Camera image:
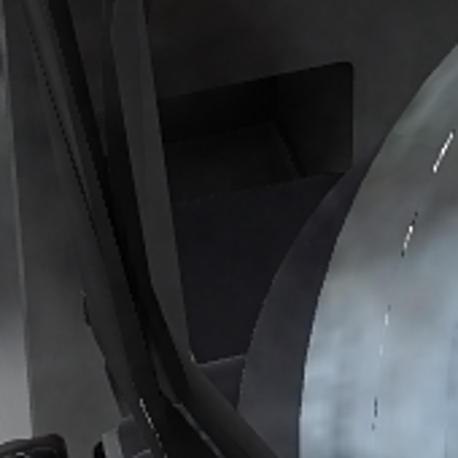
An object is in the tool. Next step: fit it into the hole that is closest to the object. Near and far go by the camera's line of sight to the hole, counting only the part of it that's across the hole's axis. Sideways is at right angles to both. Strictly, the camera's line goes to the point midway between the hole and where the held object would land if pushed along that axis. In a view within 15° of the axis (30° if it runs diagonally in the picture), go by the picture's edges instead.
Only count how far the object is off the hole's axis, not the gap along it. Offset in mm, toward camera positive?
-7.1 mm

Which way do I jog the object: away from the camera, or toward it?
toward

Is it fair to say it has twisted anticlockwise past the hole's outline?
No

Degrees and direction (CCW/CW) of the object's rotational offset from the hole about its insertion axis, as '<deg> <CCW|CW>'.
3 CW

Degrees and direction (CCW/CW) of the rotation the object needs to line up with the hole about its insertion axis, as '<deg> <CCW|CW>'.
3 CCW

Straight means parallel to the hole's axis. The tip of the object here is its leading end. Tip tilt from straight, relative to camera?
10° toward the camera.

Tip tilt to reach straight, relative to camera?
10° away from the camera.
